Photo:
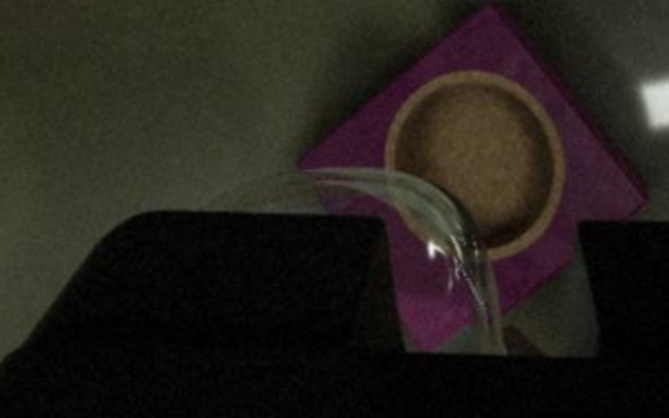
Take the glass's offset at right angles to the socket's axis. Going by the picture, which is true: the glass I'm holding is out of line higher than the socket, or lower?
lower
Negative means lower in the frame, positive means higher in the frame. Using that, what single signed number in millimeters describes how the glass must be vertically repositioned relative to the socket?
+20 mm
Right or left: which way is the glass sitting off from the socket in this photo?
left
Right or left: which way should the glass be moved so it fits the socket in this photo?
right
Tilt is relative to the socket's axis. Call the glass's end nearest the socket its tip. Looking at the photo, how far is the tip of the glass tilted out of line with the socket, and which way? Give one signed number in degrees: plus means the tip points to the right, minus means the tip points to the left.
-3°
